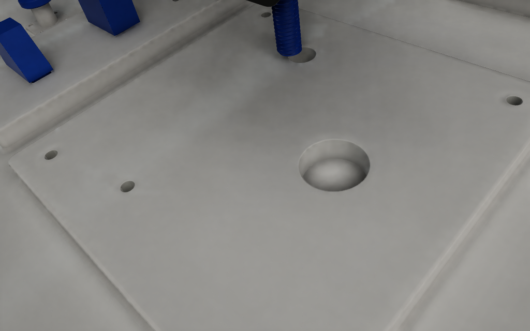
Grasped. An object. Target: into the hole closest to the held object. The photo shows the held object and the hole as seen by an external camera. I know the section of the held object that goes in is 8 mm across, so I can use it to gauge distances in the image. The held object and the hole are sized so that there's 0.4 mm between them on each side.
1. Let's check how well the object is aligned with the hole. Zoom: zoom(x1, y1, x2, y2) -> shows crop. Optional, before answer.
zoom(230, 0, 330, 100)
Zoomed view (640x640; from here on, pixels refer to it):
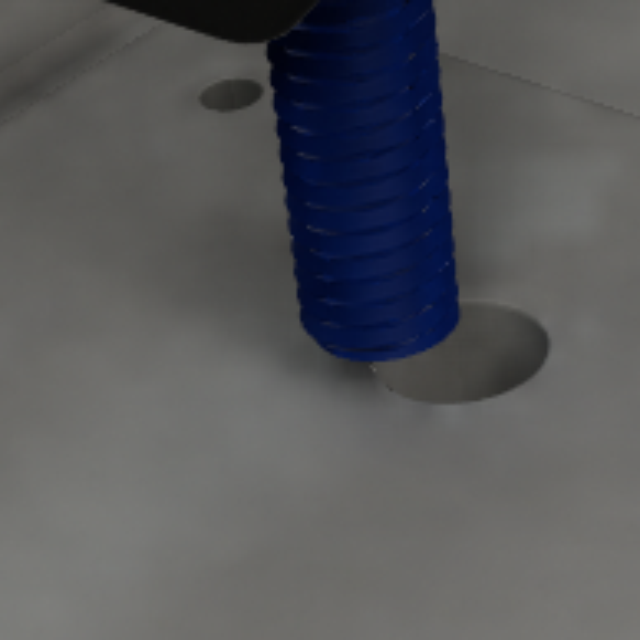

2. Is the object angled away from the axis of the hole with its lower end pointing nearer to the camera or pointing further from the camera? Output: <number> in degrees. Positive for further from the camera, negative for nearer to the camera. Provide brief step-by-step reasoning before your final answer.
If it were straight, the object would be seen about 58° from end-on
It's seen about 58° from end-on
Its top leans 58 - 58 = 0°
Final answer: 0

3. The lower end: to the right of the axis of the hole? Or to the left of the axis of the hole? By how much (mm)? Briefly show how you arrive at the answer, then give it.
Lower end at [380, 319], hole at [459, 349]
Gap along the axis ≈ 2.3 mm
Pushed straight in, it lands at [384, 358]
Its miss has a component of 75.7 px to the left
Scale that way ≈ 19.61 px/mm
Offset = 75.7 / 19.61 = 3.9 mm
Final answer: Left, 3.9 mm
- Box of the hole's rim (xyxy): [374, 301, 546, 400]
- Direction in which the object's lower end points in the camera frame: [0.13, 0.68, 0.72]
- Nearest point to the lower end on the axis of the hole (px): [456, 310]
